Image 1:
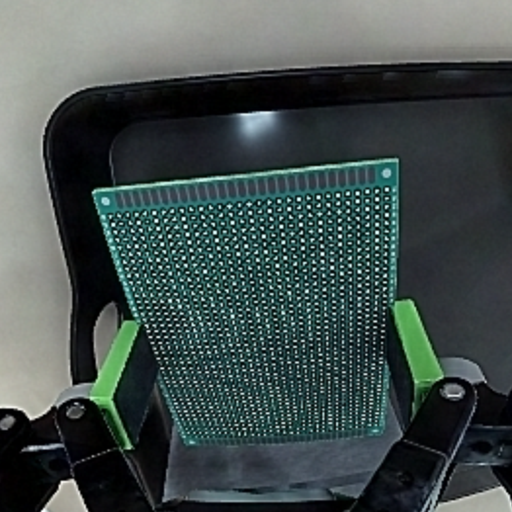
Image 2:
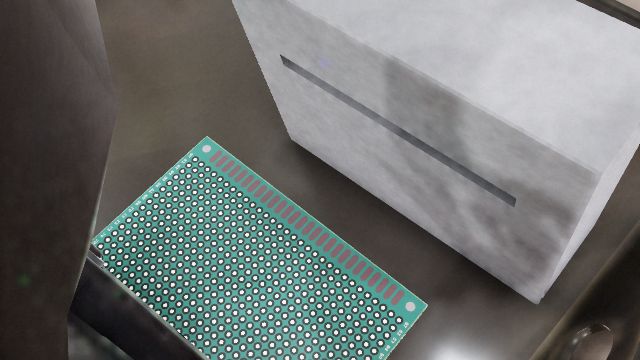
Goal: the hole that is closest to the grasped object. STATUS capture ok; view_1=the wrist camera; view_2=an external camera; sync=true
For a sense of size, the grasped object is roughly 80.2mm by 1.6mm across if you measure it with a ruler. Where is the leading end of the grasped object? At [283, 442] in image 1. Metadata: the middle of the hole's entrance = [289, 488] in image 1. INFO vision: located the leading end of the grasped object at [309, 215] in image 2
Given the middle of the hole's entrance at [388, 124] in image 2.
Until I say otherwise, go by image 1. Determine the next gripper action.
Tilt the grasped object's tail end 8° to the far side, pivoting on its leading end. Roll it 5° counterclockwise, as seen from its tail end. Then slide it straight in.
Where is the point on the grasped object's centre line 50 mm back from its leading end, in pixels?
[270, 364]
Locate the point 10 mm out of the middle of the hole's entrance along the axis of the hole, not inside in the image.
[287, 476]
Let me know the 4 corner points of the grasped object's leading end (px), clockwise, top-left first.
[186, 443], [382, 430], [382, 434], [186, 446]
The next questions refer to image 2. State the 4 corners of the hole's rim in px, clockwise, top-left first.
[279, 53], [516, 198], [514, 207], [283, 64]
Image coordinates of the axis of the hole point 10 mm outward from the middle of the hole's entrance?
[366, 149]
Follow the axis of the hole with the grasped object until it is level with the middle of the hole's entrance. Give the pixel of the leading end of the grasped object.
[387, 124]
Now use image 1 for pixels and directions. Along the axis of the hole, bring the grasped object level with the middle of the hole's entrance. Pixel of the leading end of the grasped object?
[290, 489]
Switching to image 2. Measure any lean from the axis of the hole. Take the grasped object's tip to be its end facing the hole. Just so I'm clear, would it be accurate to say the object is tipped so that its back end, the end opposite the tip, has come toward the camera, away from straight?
Yes
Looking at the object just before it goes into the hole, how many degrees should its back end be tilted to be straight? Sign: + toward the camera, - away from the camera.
-8°
